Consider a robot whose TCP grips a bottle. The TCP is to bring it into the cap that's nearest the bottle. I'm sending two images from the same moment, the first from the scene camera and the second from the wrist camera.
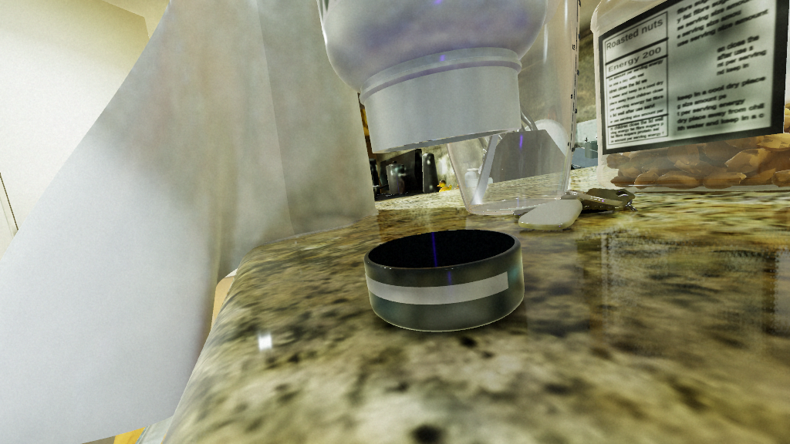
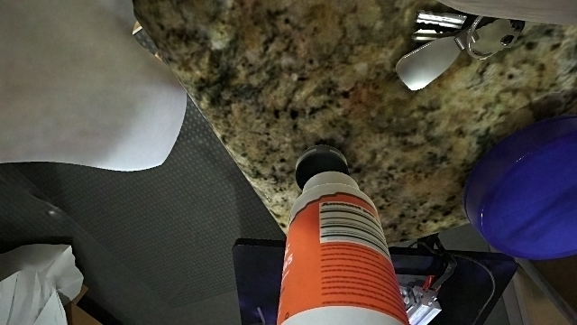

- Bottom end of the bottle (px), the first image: (443, 141)
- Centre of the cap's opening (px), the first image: (438, 245)
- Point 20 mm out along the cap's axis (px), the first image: (429, 168)
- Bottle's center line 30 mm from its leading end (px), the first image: (427, 12)
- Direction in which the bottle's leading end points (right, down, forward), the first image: [0.16, 0.97, 0.19]
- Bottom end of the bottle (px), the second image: (330, 194)
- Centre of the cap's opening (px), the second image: (322, 176)
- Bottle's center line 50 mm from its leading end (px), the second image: (335, 258)
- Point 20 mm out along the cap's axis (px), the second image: (323, 192)
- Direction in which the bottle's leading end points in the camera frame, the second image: [0.08, -0.52, 0.85]
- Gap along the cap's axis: 26 mm
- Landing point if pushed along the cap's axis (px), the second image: (328, 173)
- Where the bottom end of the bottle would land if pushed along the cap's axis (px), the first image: (454, 241)
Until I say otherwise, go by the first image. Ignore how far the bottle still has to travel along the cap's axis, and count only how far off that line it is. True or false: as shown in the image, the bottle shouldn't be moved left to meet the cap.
False
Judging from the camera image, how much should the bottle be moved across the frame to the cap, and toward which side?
4 mm toward the left
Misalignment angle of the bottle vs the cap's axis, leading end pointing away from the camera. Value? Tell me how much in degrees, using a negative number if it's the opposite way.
3.0
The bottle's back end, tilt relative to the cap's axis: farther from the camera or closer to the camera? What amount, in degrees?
Closer, 3.0 degrees
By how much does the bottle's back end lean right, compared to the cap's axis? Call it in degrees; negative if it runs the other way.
-0.8
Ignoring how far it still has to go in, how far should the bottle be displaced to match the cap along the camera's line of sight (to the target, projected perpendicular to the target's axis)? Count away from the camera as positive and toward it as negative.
-3 mm
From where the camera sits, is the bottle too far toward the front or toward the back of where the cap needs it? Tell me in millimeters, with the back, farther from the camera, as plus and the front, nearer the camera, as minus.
+3 mm
